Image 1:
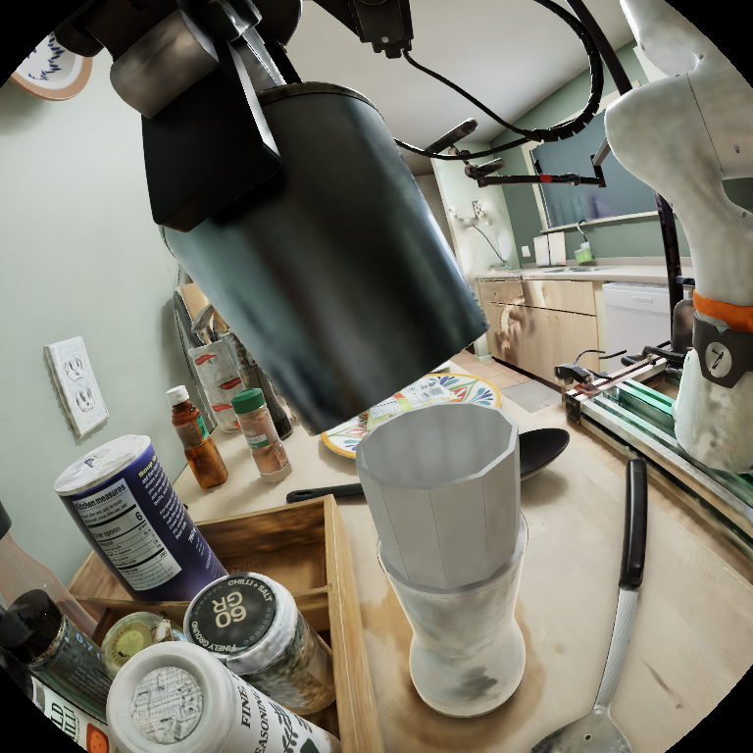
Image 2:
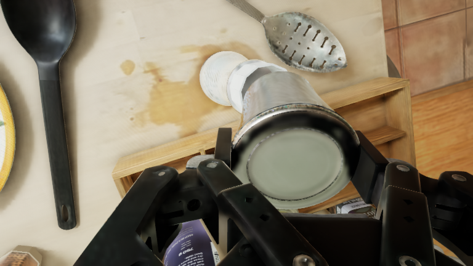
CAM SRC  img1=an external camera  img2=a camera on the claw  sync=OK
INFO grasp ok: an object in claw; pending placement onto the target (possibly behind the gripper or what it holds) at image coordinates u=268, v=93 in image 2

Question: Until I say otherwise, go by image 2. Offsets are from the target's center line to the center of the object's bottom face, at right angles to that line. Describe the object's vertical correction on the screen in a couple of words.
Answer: Move it up
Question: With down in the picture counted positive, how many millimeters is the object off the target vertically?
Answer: 4 mm
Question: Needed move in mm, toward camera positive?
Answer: 4 mm
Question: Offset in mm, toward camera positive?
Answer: -4 mm
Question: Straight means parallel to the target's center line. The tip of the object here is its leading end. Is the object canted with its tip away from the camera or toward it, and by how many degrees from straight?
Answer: Tip away from the camera, 3.0°
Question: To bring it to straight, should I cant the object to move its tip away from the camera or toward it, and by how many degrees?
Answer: Tip toward the camera, 3.0°
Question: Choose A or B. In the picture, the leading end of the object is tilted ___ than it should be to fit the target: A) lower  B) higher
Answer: B
